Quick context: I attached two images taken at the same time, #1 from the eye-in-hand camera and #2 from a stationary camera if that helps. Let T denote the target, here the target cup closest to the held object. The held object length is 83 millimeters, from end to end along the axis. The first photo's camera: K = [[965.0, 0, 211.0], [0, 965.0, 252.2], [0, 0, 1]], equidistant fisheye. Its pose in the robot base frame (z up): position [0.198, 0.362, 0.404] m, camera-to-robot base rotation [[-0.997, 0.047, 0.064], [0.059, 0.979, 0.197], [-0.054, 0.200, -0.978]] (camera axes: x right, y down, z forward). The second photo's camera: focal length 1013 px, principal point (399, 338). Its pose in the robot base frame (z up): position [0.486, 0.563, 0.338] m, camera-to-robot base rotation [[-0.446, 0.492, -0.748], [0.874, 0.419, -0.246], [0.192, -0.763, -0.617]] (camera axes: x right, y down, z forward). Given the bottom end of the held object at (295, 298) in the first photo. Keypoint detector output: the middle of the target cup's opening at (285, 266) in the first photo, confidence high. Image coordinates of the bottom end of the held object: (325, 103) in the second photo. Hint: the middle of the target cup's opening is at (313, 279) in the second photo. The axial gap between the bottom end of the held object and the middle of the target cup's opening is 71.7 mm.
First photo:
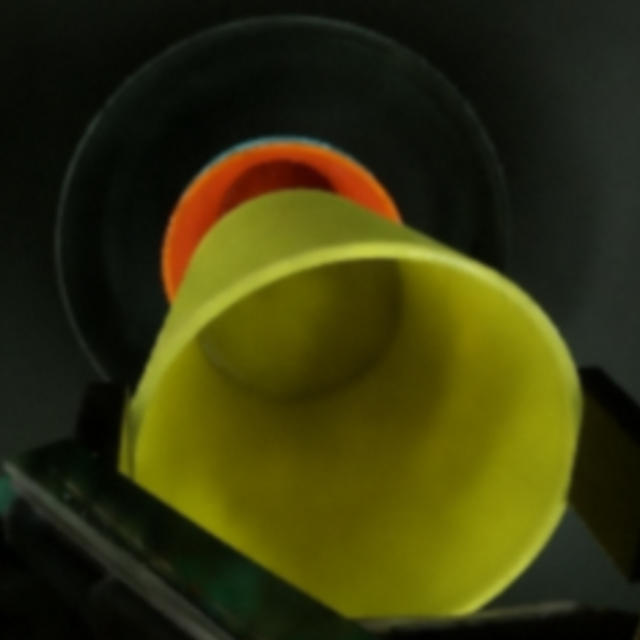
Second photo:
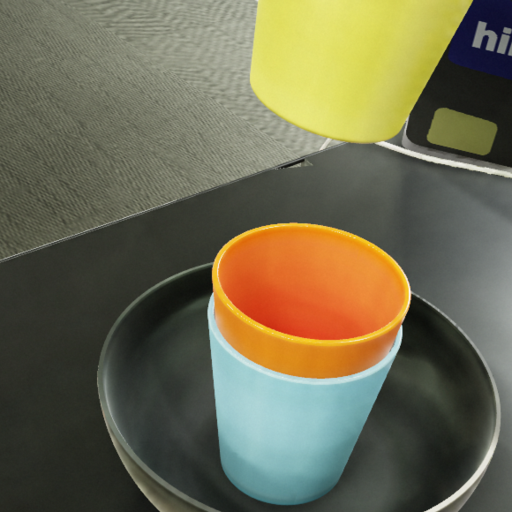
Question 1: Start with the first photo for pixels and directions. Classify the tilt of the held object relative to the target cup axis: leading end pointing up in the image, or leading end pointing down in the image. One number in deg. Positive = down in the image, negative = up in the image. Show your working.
Leading end at (295, 298)
50 mm back along its center line: (329, 387)
If it were straight, that would be at (304, 363)
The difference has a component of 24.7 px down in the image
At about 4.93 px/mm, that's 24.7 / 4.93 = 5.0 mm
Its tail end leans asin(5.0 / 50) = 6° that way, so its leading end points up in the image
=> -6
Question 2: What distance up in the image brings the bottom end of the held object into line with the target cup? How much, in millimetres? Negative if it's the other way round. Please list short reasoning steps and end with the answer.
Leading end at (295, 298), target cup at (285, 266)
Gap along the axis ≈ 71.7 mm
Pushed straight in, it lands at (288, 242)
Its miss has a component of 23.8 px up in the image
Scale that way ≈ 3.12 px/mm
Offset = 23.8 / 3.12 = 7.6 mm
=> -7.6
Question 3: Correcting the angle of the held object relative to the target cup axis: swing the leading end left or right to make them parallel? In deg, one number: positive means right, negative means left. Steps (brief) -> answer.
Leading end at (295, 298)
50 mm back along its center line: (329, 387)
If it were straight, that would be at (304, 363)
The difference has a component of 26.4 px right
At about 5.2 px/mm, that's 26.4 / 5.2 = 5.1 mm
Its tail end leans asin(5.1 / 50) = 6° that way, so its leading end points left
=> 6
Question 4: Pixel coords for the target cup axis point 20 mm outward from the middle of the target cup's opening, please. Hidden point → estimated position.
(287, 280)
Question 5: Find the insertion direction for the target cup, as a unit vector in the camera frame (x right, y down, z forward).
[0.05, -0.20, 0.98]
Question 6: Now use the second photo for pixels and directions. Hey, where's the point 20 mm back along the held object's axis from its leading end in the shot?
(342, 51)
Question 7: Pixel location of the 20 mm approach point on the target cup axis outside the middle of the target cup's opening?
(321, 236)
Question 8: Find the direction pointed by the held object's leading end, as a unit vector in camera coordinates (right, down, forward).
[-0.33, 0.76, 0.57]
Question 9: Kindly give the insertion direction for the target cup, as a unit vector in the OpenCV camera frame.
[-0.19, 0.76, 0.62]
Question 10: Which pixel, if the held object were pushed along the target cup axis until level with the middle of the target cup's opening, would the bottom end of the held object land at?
(298, 269)
